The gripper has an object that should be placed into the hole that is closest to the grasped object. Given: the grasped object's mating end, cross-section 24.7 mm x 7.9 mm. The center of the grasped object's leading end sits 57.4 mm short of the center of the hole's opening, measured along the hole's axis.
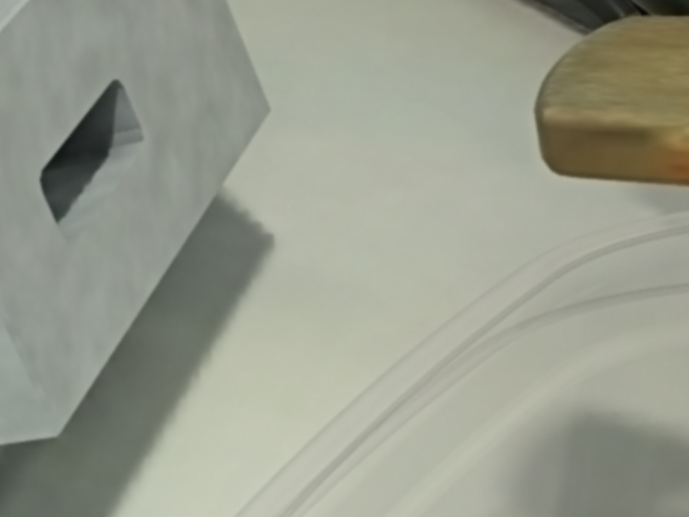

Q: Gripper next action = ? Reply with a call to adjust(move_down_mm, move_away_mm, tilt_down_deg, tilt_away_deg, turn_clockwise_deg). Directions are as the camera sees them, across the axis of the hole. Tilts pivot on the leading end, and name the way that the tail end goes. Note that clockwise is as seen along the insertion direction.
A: adjust(-3.3, 2.6, -14, 5, -1)

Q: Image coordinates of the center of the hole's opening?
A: (94, 159)

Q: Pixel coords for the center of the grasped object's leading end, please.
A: (554, 91)

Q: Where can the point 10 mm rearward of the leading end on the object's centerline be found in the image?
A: (647, 97)

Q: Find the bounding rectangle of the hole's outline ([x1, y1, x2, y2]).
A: [35, 73, 147, 251]

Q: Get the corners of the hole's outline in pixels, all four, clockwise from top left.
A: (118, 73), (147, 143), (69, 251), (35, 177)

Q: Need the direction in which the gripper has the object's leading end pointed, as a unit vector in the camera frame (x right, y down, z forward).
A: [-0.81, -0.10, 0.58]

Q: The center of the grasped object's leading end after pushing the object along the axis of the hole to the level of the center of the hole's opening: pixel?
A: (89, 189)
